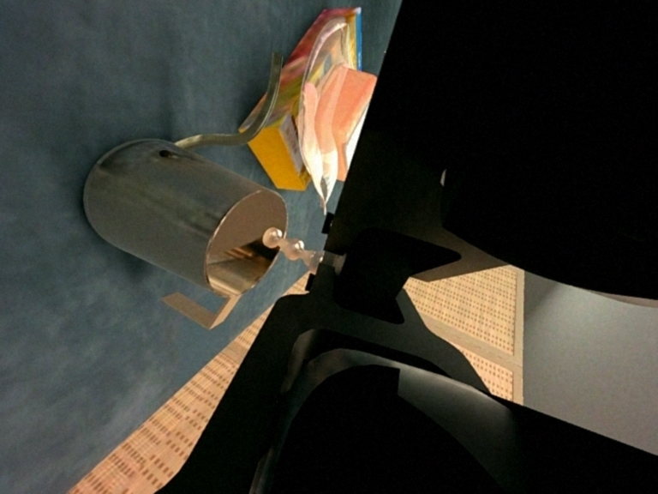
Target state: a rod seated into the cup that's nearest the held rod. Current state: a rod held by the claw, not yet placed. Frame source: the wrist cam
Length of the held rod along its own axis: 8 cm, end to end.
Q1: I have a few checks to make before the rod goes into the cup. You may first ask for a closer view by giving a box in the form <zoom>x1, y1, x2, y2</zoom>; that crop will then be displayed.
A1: <zoom>180, 100, 430, 350</zoom>
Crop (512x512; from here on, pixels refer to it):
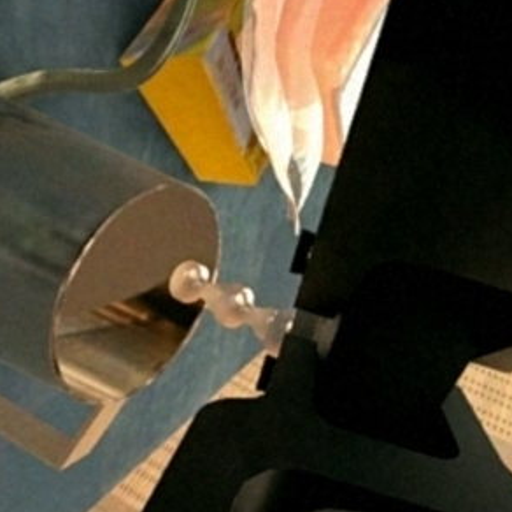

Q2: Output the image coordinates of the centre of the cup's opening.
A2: (153, 297)

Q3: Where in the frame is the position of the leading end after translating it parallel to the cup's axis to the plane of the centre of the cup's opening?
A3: (167, 270)

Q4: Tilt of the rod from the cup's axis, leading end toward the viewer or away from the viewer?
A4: Away

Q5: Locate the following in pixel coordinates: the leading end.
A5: (183, 278)

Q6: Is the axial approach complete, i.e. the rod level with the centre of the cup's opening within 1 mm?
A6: No

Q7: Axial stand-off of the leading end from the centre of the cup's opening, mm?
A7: 5.8 mm

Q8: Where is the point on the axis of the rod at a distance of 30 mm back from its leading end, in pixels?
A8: (269, 324)

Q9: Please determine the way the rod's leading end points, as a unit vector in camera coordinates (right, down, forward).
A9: [-0.83, -0.41, 0.39]

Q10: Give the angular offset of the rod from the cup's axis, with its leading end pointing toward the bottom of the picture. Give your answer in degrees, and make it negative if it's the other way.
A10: -3.1
